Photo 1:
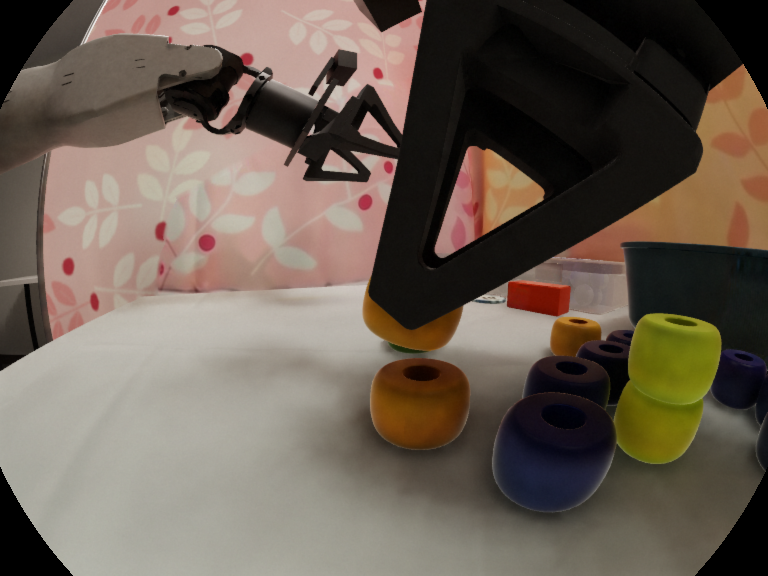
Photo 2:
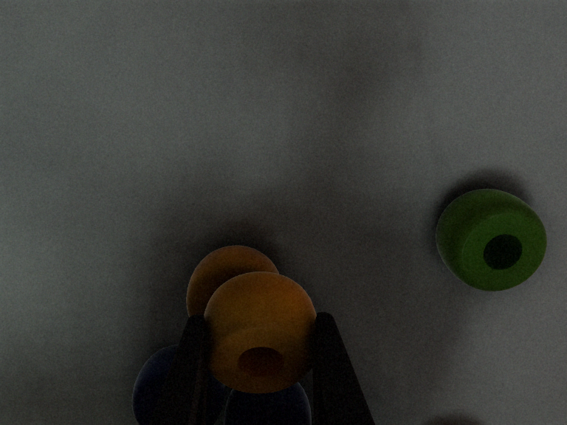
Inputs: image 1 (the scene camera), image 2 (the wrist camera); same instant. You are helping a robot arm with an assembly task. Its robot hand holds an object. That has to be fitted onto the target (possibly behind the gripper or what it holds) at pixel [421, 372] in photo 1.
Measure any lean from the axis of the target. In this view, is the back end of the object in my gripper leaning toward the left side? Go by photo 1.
No

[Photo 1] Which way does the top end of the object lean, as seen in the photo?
Right

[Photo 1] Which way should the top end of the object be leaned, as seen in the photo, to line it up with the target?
Left

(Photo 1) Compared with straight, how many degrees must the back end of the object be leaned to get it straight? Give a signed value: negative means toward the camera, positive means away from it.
+2°

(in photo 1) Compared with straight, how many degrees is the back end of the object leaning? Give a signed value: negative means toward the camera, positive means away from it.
-2°

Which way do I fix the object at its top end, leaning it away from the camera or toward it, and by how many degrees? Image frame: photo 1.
Away from the camera, 2°

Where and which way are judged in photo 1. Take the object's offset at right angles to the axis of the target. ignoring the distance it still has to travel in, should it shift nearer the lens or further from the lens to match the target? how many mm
nearer the lens, 8.7 mm

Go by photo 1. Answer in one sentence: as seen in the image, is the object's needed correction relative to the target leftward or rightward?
Its needed correction is rightward.

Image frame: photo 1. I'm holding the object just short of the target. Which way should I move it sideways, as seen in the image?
Right.
